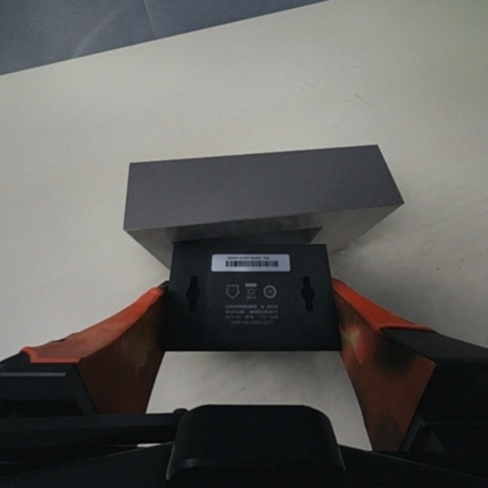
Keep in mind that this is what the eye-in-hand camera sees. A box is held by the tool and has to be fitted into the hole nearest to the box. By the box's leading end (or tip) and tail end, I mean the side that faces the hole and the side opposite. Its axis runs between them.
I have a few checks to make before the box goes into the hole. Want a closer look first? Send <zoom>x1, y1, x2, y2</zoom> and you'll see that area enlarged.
<zoom>150, 180, 420, 450</zoom>
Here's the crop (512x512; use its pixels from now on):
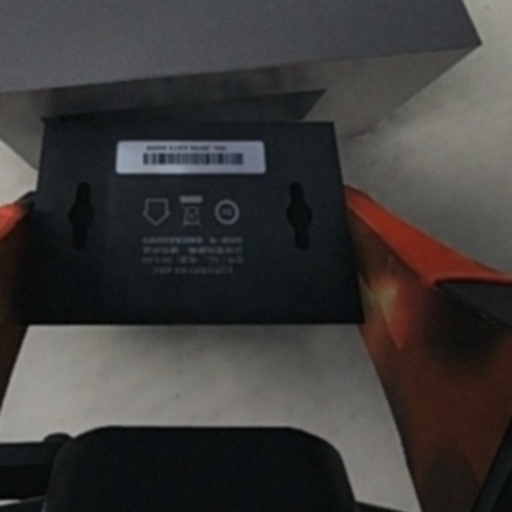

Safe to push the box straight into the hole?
Not yet. Swing the box's tail end 6.7° right, pivoting on its leading end. Move the box 1.7 mm to the near side. Then guide it straight in.

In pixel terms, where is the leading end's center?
(188, 135)

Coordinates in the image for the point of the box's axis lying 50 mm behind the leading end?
(190, 313)

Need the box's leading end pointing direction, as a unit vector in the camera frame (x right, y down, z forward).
[0.00, -0.93, 0.38]

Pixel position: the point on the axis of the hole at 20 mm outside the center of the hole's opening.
(193, 181)

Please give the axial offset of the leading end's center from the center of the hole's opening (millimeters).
5.0 mm

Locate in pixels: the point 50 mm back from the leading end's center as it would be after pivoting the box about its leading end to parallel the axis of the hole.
(212, 311)

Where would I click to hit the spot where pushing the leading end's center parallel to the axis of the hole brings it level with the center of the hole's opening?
(186, 120)

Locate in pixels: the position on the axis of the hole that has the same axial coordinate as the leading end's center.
(187, 133)
